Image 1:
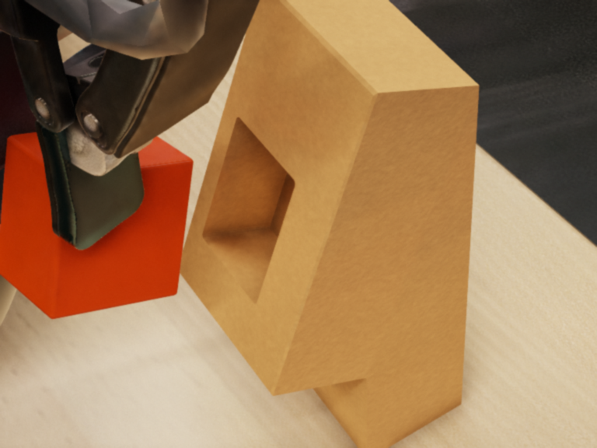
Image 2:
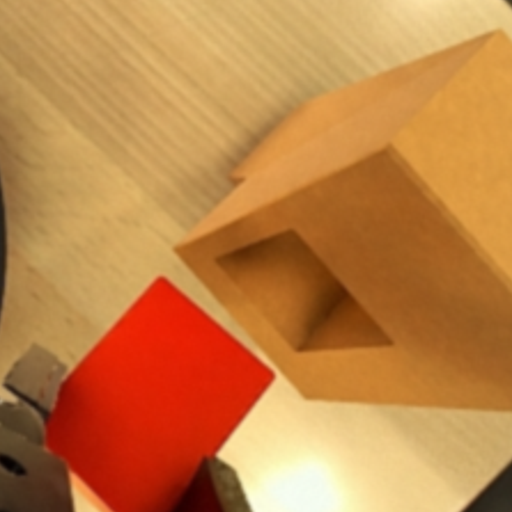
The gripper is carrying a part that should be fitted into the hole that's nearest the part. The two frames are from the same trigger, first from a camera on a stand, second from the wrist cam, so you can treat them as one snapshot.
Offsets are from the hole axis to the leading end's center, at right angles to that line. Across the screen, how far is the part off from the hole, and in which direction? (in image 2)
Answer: 7.6 mm to the left

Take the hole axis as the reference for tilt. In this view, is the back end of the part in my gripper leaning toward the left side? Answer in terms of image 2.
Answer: No
